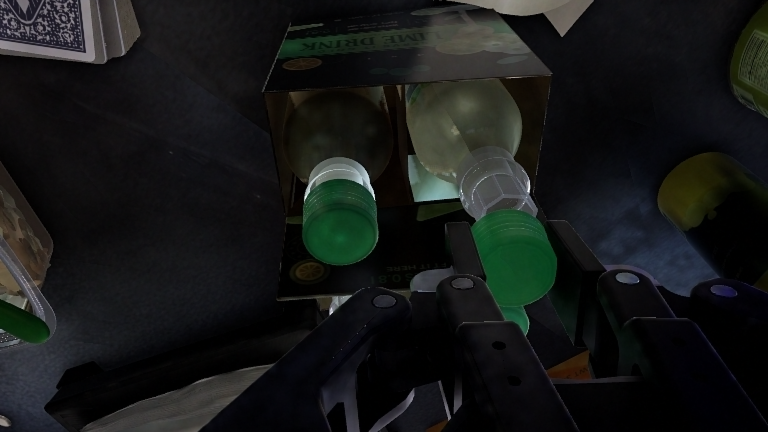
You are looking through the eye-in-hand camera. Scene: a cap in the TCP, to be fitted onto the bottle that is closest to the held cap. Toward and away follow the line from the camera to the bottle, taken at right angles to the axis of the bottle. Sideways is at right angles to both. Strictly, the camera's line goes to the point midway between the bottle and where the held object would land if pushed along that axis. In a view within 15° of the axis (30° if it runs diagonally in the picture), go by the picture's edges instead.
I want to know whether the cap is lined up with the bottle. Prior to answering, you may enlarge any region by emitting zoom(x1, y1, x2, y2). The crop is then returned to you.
zoom(410, 150, 590, 330)
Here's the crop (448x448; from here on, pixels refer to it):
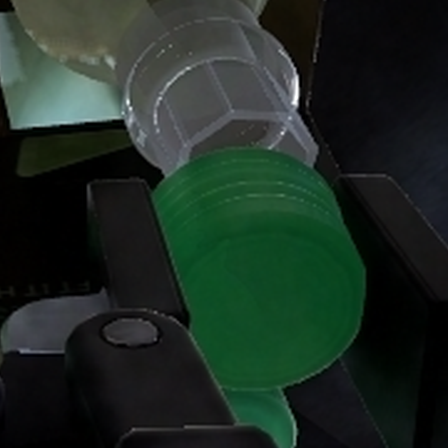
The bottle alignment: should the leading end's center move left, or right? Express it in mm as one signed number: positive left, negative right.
-4
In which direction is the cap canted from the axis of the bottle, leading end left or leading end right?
Right
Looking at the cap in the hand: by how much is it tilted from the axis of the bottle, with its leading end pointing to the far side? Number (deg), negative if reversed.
7.6
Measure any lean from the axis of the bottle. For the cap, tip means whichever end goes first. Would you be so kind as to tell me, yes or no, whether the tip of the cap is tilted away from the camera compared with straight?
Yes
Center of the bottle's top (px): (244, 170)
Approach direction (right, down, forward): [-0.08, -0.56, 0.83]
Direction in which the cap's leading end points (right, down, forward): [0.02, -0.48, 0.88]
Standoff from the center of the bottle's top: 13 mm
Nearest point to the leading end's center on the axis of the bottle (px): (271, 226)
